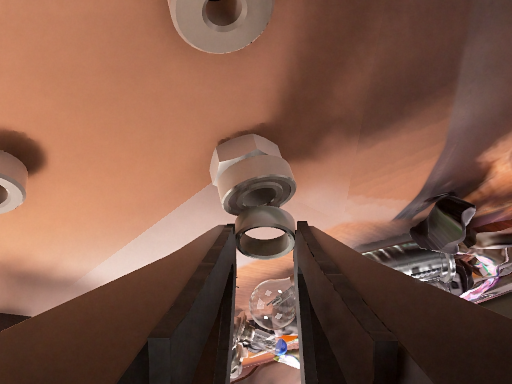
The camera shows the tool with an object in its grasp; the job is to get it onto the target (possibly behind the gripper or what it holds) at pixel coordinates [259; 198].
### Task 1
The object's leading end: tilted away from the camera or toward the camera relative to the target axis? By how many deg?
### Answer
14° away
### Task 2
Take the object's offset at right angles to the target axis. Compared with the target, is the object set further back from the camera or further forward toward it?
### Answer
Further back
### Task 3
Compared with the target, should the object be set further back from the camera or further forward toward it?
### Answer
Further forward
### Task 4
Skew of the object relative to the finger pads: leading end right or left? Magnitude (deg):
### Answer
0°
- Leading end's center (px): [264, 224]
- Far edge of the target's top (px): [264, 215]
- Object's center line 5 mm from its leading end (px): [265, 238]
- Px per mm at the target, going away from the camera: 1.7
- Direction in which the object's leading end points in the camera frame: [0.00, -0.73, 0.68]
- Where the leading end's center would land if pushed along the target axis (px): [261, 211]
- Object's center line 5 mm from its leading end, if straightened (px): [269, 239]
